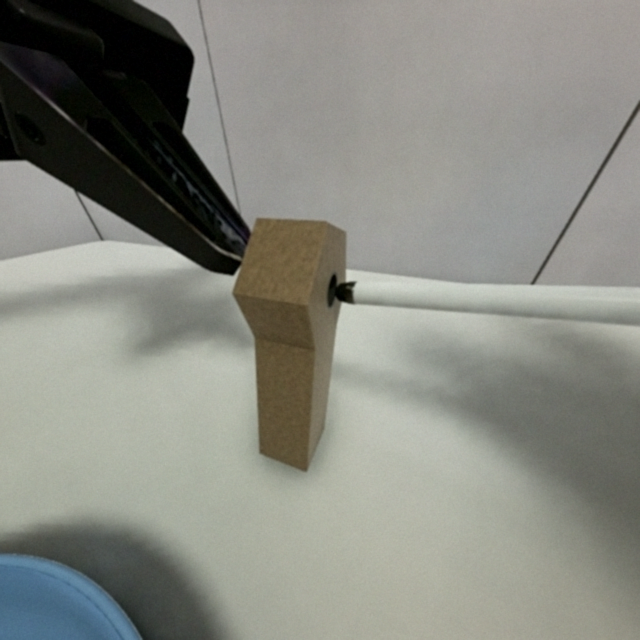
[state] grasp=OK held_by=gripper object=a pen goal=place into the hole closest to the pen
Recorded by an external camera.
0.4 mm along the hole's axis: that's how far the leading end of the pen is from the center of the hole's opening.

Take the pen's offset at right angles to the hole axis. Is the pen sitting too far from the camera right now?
Yes
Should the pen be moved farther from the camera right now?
No
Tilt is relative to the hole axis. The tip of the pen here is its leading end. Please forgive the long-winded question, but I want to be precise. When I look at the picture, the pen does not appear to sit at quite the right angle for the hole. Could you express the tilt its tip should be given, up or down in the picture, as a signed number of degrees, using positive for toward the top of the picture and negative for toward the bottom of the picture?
+5°
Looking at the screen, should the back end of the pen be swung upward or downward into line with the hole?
downward
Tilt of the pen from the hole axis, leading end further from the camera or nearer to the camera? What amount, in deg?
further, 13 degrees
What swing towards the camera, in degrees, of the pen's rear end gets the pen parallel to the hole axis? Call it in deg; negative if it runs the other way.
-13
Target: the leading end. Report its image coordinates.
x=335, y=292
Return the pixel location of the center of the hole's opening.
x=332, y=290
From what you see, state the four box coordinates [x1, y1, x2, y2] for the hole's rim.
[327, 273, 336, 307]
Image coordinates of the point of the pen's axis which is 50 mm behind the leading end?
x=496, y=300
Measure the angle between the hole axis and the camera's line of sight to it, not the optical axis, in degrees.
76 degrees
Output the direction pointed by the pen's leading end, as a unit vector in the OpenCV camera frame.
[-0.86, -0.11, 0.50]
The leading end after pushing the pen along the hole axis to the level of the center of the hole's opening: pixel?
x=335, y=292
